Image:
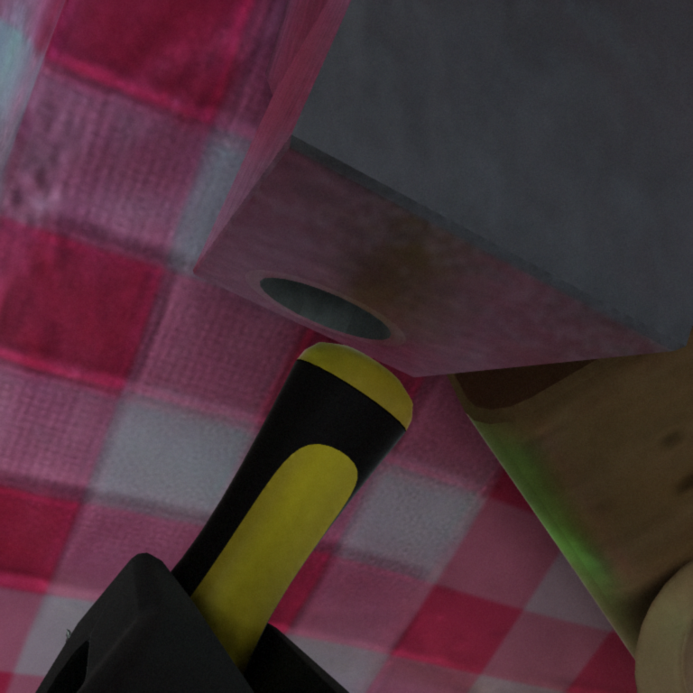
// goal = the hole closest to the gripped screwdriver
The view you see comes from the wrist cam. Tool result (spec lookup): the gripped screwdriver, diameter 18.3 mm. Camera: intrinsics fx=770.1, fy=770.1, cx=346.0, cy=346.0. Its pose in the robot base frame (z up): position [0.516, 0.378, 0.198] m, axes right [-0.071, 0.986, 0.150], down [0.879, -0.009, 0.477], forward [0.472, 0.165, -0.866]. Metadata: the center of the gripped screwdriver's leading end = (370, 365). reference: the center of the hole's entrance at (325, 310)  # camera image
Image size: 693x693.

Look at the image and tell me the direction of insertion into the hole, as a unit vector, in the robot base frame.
[-0.73, 0.40, -0.55]
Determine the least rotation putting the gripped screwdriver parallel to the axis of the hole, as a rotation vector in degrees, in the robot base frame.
[-7, -1, 9]
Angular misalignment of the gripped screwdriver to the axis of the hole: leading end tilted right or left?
right
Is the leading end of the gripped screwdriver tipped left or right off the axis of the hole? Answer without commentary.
right
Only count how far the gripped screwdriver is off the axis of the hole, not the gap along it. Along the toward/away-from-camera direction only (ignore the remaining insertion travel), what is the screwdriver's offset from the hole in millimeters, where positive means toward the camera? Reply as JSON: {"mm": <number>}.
{"mm": -2.8}
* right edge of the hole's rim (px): (390, 336)
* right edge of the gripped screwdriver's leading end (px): (417, 396)
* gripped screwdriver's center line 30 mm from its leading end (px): (251, 548)
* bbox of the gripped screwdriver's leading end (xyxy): [323, 333, 418, 396]
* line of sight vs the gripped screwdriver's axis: 80 deg
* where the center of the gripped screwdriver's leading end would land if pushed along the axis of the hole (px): (381, 337)
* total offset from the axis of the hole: 9.3 mm
